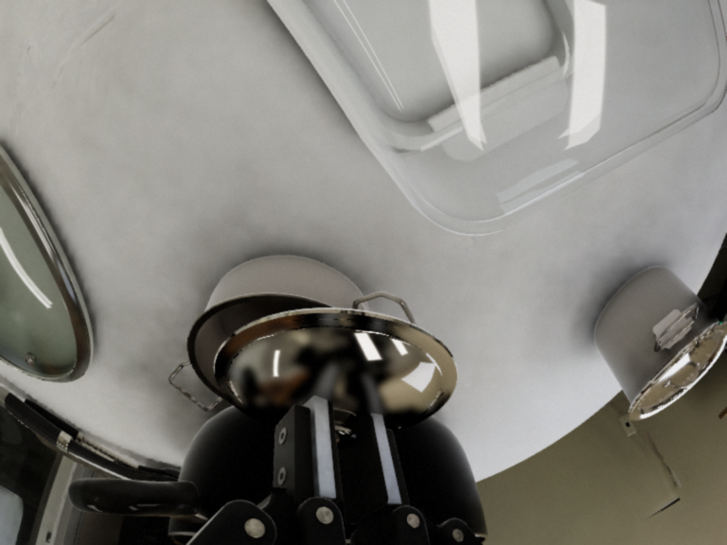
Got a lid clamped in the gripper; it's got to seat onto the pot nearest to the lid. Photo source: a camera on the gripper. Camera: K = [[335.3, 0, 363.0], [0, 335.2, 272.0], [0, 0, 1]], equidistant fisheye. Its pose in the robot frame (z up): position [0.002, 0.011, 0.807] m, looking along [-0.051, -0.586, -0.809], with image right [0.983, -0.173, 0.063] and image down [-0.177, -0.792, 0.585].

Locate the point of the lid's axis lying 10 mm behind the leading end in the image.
(334, 410)
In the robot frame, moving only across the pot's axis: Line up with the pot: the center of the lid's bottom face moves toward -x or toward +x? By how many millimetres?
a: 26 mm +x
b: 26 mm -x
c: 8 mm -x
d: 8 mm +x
b
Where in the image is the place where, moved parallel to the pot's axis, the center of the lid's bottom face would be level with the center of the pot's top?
(335, 357)
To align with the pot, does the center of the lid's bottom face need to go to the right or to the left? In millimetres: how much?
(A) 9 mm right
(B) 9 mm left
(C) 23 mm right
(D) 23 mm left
D
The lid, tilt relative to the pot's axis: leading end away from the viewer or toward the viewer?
Toward
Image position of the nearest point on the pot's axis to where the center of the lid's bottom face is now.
(279, 400)
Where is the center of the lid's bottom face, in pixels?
(335, 388)
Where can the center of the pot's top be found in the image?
(283, 371)
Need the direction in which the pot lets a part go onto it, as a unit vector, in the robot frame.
[0.00, 0.00, -1.00]
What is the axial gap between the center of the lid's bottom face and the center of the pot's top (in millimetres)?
16 mm
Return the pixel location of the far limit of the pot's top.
(284, 419)
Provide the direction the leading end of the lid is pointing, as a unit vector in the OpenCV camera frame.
[-0.03, -0.64, 0.77]
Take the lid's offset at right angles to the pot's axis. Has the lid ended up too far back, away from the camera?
No
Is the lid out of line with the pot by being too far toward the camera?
Yes
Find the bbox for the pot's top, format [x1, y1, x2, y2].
[186, 294, 382, 419]
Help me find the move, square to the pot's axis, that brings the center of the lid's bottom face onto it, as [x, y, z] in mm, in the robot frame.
[-25.6, -4.7, 0.0]
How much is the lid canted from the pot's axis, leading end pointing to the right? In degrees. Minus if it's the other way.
1.3
